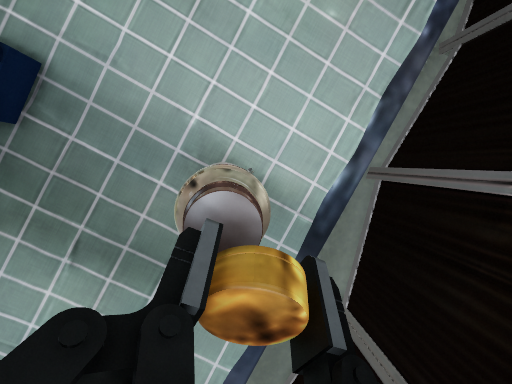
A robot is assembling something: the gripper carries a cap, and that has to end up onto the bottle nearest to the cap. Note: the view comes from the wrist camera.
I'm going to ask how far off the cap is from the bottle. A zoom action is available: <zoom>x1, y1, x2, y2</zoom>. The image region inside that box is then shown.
<zoom>140, 150, 360, 370</zoom>
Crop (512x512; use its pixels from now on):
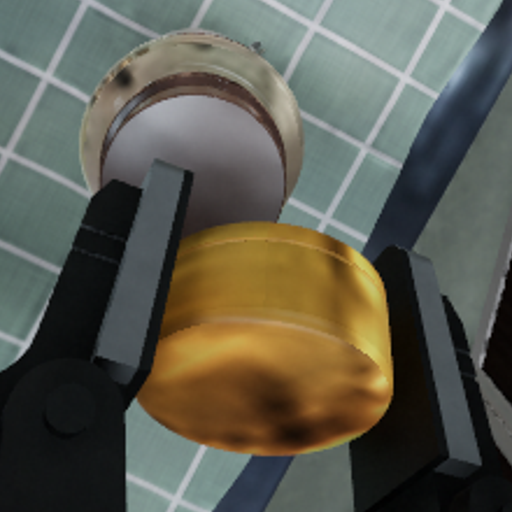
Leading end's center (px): (265, 301)
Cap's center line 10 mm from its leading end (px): (262, 357)
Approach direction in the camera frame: [-0.11, -0.11, 0.99]
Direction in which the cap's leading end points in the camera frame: [0.05, -0.60, 0.80]
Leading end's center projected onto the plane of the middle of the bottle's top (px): (258, 270)
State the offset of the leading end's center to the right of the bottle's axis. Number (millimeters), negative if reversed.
+9.8
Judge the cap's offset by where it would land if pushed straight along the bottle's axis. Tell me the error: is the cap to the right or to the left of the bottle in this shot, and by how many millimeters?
To the right, 9.8 millimeters
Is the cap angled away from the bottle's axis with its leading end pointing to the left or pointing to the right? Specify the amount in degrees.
12° right
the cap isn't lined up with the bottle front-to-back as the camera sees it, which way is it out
back, away from the camera
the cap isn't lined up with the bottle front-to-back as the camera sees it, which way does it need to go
forward, toward the camera
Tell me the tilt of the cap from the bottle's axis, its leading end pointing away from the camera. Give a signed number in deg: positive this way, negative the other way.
-30
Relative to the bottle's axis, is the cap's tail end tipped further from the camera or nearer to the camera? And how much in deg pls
30° further
